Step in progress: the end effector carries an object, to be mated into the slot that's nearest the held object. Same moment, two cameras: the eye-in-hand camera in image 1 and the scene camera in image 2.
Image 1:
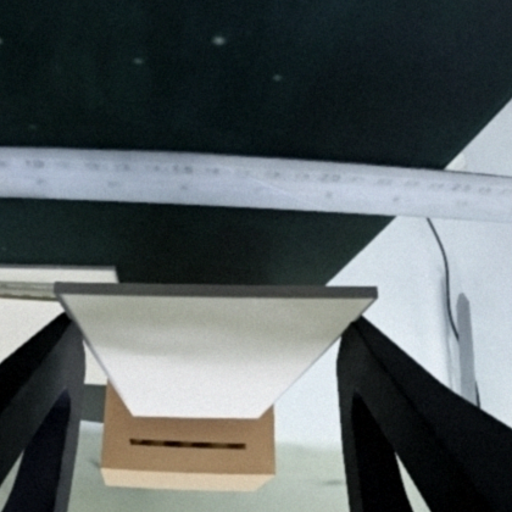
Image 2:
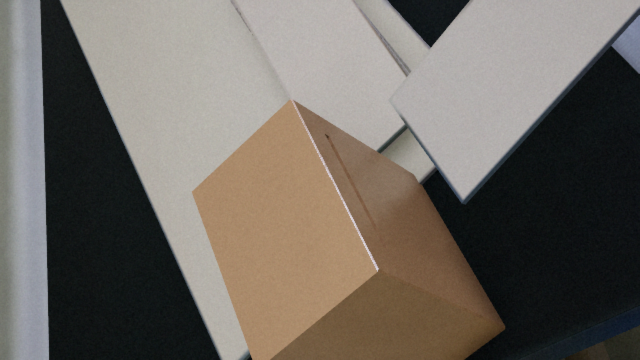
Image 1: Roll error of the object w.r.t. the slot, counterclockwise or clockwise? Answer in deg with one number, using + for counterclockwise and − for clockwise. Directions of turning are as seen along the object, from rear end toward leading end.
+1
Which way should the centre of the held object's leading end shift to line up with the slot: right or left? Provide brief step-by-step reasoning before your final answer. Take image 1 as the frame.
Leading end at (195, 415), slot at (188, 444)
Gap along the axis ≈ 24.7 mm
Pushed straight in, it lands at (190, 429)
Its miss has a component of 2.5 px right
Scale that way ≈ 2.23 px/mm
Offset = 2.5 / 2.23 = 1.1 mm
Answer: Left
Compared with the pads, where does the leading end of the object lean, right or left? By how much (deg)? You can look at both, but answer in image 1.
Left, 2 degrees
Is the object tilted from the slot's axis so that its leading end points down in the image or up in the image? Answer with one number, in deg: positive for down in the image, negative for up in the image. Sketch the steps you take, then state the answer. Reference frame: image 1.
Leading end at (195, 415)
50 mm back along its center line: (199, 397)
If it were straight, that would be at (209, 377)
The difference has a component of 20.3 px down in the image
At about 2.84 px/mm, that's 20.3 / 2.84 = 7.1 mm
Its rear end leans asin(7.1 / 50) = 8° that way, so its leading end points up in the image
Answer: -8
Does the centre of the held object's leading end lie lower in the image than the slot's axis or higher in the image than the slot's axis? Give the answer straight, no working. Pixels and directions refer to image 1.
Higher
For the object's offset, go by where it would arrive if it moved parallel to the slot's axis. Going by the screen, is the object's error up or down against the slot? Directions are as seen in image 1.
The error is up on the screen.
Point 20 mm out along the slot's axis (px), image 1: (192, 434)
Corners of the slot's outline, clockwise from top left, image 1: (129, 438), (246, 443), (246, 449), (129, 444)
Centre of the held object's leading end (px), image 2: (423, 150)
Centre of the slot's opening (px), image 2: (355, 188)
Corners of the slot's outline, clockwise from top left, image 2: (324, 133), (329, 136), (388, 249), (383, 247)
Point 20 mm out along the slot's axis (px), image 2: (400, 149)
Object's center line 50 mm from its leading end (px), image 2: (527, 30)
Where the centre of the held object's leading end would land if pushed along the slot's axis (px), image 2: (368, 197)
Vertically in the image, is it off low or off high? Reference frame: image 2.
Low
